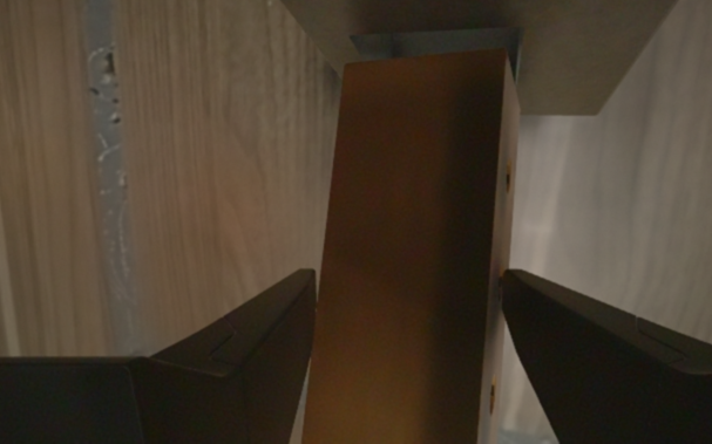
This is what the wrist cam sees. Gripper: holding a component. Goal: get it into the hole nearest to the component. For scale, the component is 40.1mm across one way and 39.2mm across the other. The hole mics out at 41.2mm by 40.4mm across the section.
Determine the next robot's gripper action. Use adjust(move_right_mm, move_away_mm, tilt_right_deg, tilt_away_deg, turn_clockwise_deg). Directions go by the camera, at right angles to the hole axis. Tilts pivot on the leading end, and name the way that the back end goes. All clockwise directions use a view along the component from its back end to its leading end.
adjust(0.0, -0.3, 0, 0, 8)

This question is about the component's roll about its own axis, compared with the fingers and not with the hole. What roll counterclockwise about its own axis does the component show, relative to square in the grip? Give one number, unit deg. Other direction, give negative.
25

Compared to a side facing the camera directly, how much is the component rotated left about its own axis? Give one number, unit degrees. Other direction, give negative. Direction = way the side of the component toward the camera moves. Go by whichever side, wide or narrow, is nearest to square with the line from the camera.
16

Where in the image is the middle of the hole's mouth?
(440, 69)

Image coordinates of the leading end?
(439, 86)

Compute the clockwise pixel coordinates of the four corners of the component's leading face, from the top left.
(343, 61), (506, 44), (520, 108), (396, 113)

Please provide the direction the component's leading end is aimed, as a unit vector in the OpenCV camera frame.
[0.10, -0.99, 0.10]

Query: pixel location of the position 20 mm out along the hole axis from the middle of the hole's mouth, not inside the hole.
(434, 139)

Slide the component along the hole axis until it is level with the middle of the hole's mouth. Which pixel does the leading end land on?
(440, 70)

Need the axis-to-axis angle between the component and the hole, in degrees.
0
